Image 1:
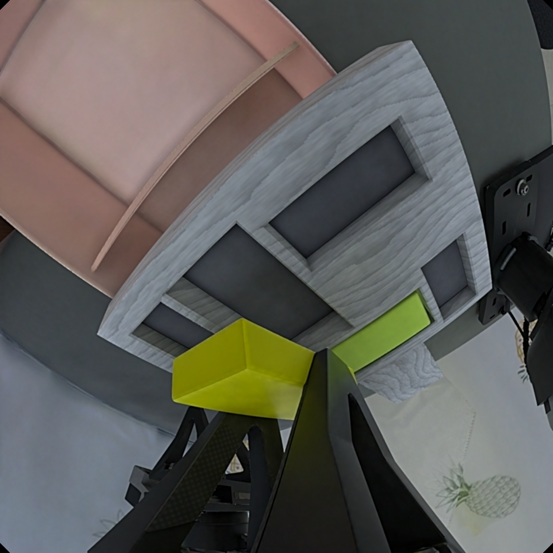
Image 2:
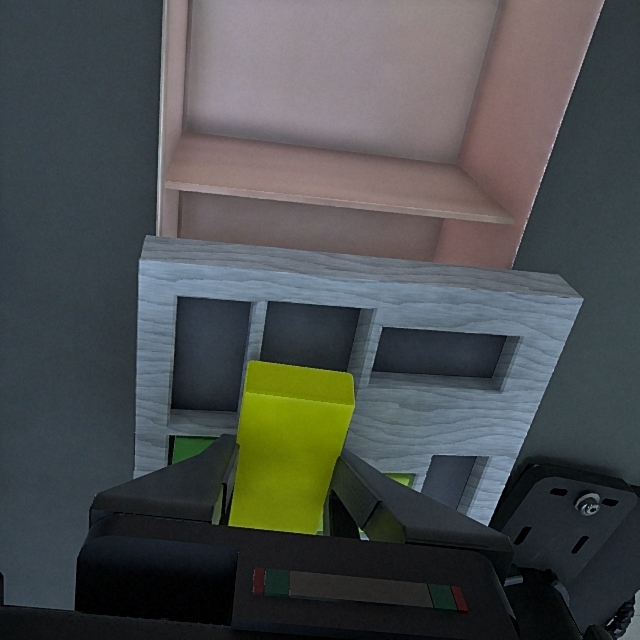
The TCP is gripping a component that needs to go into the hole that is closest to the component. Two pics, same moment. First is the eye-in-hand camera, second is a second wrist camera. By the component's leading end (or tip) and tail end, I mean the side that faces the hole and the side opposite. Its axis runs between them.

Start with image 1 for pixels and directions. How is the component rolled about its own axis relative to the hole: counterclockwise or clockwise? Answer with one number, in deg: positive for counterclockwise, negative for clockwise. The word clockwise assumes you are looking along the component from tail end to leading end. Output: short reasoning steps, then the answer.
Across its leading end, its midline runs from [244, 380] to [313, 349]
Matched to the hole, that would run from [244, 380] to [313, 349]
So it's rolled about 0°
=> 0
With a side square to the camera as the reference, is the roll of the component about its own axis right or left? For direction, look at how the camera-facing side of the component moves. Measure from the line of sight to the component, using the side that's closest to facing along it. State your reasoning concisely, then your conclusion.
Across its leading end, its midline runs from [244, 380] to [313, 349]
Square to the camera, that would run from [231, 373] to [319, 359]
So it's rolled about 36° left
=> Left
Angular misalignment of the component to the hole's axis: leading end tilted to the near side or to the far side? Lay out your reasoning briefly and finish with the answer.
If it were straight, the component would be seen about 57° from end-on
It's seen about 67° from end-on
Its tail end leans 67 - 57 = 10° to the far side, so its leading end points to the near side
=> Near side
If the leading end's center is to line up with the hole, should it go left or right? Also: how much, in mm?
1.3 mm right
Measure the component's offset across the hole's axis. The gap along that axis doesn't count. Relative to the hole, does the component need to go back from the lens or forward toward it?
Forward toward the lens, 9.7 mm.
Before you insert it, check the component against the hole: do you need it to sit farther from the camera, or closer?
Closer
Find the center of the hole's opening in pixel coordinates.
[270, 315]
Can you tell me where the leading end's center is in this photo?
[275, 366]
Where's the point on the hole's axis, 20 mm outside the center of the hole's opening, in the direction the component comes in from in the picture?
[280, 366]
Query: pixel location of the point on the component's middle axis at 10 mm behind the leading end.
[280, 396]
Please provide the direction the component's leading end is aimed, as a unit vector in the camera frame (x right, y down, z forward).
[-0.15, -0.73, 0.67]
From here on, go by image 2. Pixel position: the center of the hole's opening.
[306, 390]
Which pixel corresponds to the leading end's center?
[285, 437]
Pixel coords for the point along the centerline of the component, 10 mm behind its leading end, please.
[284, 464]
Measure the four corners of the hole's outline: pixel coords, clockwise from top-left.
[266, 300], [376, 308], [338, 465], [243, 463]
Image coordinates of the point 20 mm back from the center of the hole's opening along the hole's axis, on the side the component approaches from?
[314, 433]
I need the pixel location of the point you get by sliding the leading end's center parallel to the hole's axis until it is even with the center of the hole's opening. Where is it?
[281, 408]
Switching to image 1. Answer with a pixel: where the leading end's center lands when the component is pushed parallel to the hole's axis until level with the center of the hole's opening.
[270, 334]
